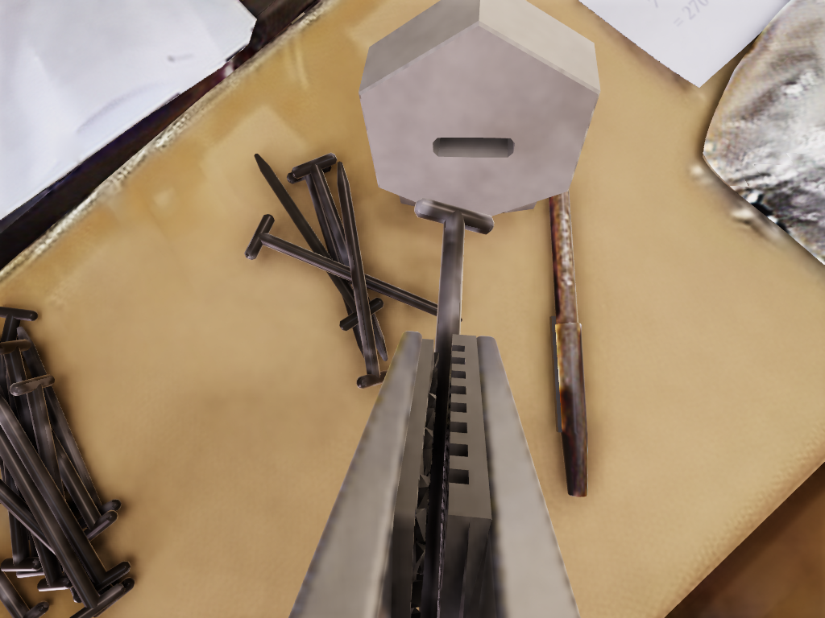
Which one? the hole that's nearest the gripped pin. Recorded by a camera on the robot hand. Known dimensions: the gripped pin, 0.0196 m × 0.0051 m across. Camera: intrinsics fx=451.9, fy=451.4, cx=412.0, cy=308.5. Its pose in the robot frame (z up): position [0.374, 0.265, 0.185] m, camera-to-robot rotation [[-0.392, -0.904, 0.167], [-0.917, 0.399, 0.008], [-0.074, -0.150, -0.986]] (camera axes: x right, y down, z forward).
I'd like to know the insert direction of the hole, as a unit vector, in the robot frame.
[0.84, -0.44, -0.33]
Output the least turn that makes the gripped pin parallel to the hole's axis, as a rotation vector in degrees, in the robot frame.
[0, 0, -1]
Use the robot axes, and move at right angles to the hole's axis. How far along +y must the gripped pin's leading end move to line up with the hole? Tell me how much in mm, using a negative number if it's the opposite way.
-3.1
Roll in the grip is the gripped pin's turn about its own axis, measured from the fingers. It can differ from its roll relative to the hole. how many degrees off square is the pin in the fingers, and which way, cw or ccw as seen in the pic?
18.1° cw
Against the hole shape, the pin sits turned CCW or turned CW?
CW
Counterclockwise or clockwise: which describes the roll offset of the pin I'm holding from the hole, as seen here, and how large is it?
Clockwise, 20.8°.
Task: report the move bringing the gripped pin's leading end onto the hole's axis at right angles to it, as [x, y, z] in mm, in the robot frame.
[-1.6, -3.1, 0.0]
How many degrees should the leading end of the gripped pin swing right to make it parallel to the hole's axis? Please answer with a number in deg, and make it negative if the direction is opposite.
0.8
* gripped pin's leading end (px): (455, 208)
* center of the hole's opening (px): (473, 147)
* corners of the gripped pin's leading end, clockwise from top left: (419, 192), (496, 213), (488, 223), (413, 204)
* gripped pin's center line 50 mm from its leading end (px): (443, 412)
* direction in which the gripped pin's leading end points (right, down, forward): [0.09, -0.88, 0.46]
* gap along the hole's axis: 20.8 mm
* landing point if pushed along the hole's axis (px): (459, 147)
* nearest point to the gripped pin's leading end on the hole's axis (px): (469, 209)
